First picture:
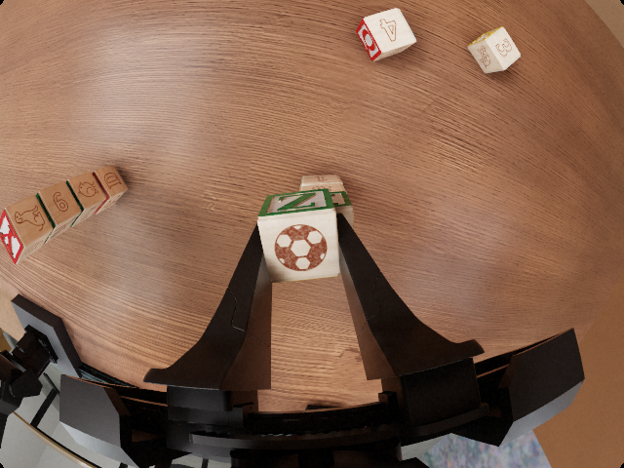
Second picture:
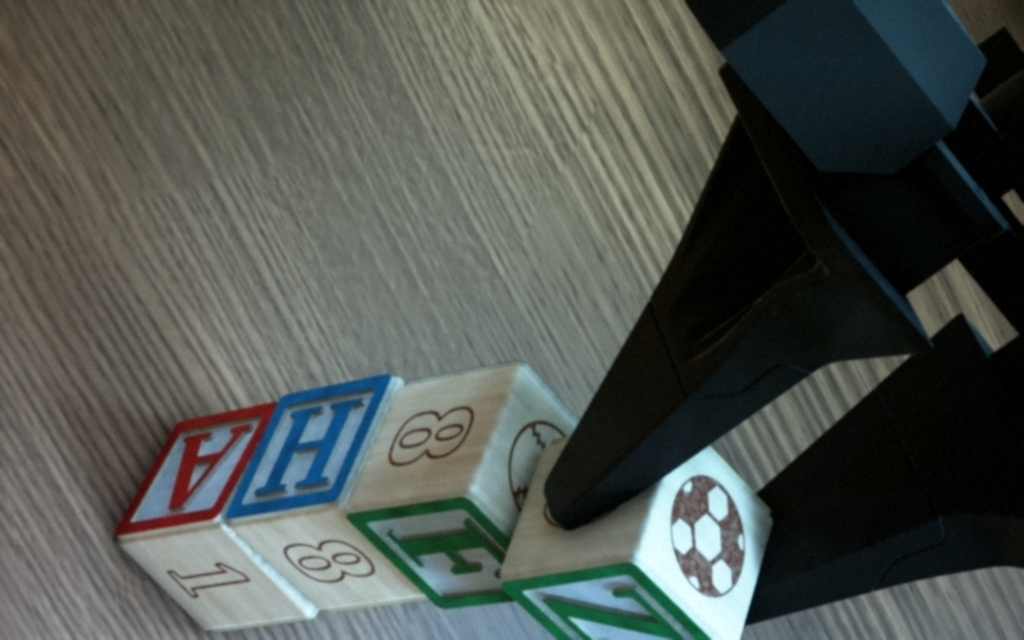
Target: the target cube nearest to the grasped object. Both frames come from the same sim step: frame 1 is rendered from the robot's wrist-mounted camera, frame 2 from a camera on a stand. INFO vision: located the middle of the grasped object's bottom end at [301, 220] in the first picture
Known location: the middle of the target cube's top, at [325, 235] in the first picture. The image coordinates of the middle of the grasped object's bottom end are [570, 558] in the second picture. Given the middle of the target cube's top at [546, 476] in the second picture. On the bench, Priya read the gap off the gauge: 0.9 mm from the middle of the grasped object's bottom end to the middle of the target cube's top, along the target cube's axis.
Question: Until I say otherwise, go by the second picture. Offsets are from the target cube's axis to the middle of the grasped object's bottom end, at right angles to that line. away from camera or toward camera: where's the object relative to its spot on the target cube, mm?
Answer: away from camera, 1.9 mm

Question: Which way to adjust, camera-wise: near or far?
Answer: Near.
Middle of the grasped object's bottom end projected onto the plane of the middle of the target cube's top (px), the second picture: [565, 559]
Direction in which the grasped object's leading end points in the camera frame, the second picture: [-0.75, 0.18, 0.63]
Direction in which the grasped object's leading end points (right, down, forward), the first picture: [-0.02, -0.41, 0.91]

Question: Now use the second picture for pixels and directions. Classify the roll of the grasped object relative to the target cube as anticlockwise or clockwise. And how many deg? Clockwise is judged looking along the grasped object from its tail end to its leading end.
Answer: Anticlockwise, 1.3°
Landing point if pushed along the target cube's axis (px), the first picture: [301, 219]
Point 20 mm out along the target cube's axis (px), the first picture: [328, 254]
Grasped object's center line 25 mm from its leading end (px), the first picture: [300, 243]

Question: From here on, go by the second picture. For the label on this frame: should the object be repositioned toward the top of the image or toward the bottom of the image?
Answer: Top
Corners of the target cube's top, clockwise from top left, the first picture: [292, 210], [353, 204], [355, 259], [299, 264]

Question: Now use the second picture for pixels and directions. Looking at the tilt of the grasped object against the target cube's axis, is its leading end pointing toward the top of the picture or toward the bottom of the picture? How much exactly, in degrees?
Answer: Down, 1.0°

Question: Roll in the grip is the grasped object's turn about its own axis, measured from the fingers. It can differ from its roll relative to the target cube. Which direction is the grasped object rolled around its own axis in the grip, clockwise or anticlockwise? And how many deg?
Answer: 0.0°
